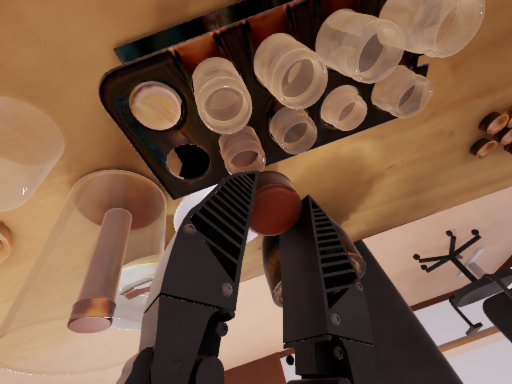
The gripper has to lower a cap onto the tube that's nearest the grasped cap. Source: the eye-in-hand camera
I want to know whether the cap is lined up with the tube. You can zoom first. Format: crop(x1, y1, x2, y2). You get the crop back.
crop(190, 100, 340, 250)
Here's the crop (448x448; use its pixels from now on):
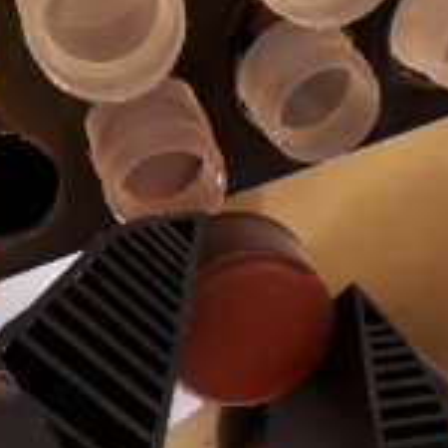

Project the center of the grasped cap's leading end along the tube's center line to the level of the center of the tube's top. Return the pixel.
[184, 181]

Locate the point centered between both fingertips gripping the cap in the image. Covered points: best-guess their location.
[239, 292]

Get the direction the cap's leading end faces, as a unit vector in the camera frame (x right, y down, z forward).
[-0.16, -0.45, 0.88]

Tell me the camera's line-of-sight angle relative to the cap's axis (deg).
30.3

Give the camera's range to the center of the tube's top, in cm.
15.6 cm

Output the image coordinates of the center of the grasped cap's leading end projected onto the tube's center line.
[209, 305]

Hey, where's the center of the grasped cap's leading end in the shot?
[228, 290]

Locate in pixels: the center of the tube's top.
[170, 195]

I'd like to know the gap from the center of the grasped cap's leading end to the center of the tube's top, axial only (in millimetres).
35.7

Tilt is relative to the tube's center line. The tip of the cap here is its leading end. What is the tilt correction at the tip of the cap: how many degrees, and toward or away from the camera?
14.8° toward the camera

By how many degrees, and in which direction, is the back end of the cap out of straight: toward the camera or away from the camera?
14.8°, toward the camera

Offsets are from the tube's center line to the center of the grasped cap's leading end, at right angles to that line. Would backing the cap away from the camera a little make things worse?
No

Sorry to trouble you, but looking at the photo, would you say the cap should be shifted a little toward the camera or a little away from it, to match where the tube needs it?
away

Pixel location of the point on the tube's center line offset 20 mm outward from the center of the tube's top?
[190, 252]

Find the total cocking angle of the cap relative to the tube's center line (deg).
14.8
